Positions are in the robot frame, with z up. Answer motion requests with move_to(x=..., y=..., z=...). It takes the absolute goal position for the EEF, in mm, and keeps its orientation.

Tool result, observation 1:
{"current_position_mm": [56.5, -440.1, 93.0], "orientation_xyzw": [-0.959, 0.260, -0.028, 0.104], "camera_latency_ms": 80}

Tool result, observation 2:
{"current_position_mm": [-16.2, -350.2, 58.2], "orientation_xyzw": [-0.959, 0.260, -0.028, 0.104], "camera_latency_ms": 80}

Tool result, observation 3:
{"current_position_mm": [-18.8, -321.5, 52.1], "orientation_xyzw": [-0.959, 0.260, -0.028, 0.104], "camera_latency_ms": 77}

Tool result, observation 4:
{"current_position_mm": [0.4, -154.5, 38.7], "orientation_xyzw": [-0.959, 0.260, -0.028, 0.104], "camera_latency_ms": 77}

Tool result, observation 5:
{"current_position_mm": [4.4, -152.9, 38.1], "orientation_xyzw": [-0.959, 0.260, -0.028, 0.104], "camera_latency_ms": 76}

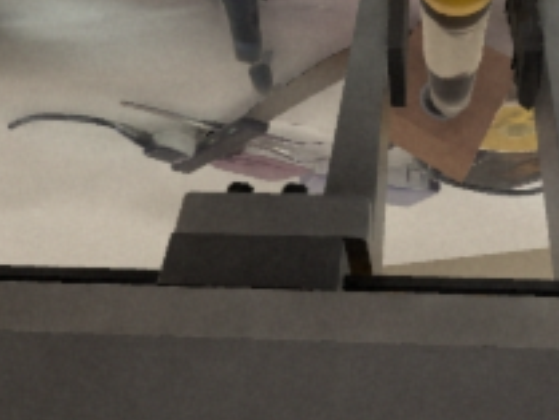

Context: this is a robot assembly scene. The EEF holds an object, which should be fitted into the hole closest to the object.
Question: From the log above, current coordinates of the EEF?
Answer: [4.4, -152.9, 38.1]
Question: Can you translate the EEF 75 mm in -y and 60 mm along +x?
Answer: move_to(x=64.4, y=-227.9, z=38.1)
